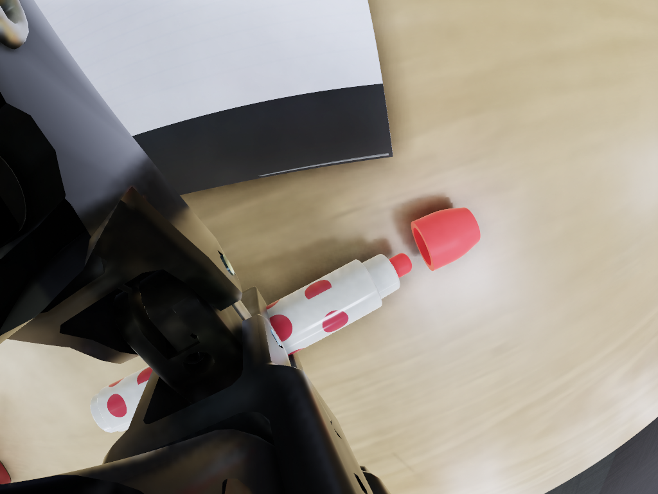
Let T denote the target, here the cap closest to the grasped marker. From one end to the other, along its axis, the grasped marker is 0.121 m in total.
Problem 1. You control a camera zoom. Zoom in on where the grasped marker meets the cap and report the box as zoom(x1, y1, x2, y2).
zoom(280, 180, 490, 390)
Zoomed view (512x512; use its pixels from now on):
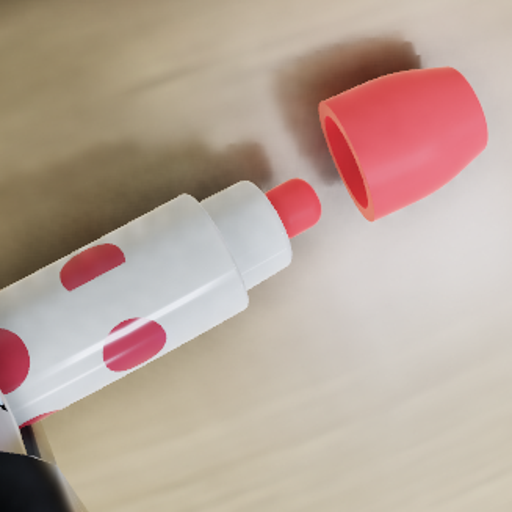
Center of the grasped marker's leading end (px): (312, 195)
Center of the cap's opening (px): (346, 162)
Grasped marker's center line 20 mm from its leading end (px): (182, 268)
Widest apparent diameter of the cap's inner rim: 101 px
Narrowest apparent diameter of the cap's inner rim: 18 px
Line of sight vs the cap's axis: 79°
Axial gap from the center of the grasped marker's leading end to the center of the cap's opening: 5.9 mm
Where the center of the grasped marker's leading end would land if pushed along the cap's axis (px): (352, 178)
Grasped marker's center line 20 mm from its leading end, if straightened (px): (175, 255)
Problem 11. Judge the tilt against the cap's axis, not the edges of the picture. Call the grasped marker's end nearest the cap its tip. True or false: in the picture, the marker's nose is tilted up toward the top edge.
True
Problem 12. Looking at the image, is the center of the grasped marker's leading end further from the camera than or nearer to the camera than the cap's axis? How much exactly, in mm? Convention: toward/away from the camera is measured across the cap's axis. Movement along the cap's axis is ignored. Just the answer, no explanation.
Further, 0.4 mm
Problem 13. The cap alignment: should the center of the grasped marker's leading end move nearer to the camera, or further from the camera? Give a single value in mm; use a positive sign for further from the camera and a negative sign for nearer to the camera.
-0.4
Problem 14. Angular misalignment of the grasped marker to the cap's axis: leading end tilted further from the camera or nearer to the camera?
Further
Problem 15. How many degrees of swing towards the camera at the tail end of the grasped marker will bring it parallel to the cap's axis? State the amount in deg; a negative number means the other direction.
-11
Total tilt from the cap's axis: 12°
